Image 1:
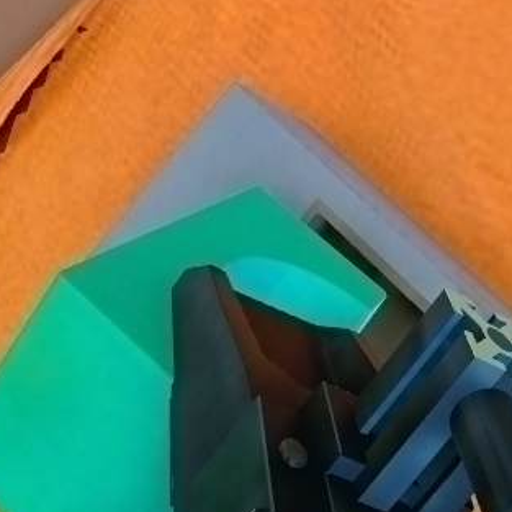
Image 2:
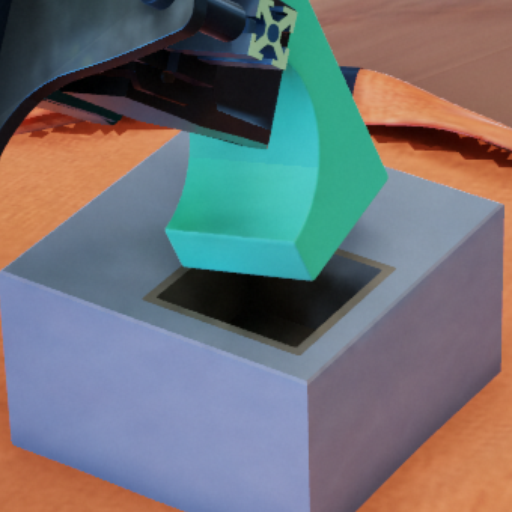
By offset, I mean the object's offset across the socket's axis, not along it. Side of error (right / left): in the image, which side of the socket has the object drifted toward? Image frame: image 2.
Right
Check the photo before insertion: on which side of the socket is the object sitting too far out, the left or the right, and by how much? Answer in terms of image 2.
The right, 3.4 mm
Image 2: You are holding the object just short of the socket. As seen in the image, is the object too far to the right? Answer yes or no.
Yes
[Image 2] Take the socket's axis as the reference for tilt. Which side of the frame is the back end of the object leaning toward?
Left
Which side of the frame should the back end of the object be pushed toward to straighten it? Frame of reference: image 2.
Right
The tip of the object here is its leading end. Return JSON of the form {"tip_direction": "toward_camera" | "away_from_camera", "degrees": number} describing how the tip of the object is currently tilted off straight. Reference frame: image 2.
{"tip_direction": "away_from_camera", "degrees": 4}
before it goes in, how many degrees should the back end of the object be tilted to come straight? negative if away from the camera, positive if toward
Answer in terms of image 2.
-4°
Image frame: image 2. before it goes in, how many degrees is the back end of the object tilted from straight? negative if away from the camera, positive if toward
+4°
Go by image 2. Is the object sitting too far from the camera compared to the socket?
Yes
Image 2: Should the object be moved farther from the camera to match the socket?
No
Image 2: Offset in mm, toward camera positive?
-4.8 mm
